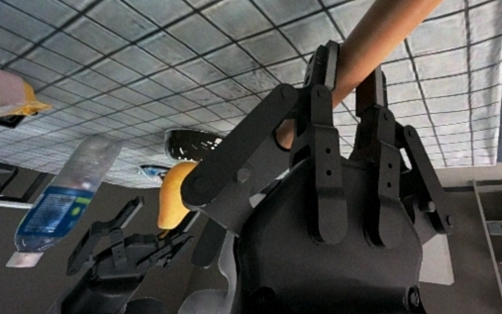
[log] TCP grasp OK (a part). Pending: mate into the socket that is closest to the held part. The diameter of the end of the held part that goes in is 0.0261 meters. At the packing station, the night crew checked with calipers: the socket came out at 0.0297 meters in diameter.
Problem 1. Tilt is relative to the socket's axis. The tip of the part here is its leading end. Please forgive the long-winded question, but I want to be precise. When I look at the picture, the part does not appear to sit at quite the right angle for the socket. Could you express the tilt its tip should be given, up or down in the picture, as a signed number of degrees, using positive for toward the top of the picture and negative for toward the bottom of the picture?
+5.1°

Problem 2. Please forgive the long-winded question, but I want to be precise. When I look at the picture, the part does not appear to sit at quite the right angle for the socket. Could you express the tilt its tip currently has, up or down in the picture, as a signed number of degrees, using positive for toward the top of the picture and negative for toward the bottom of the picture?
-5.1°
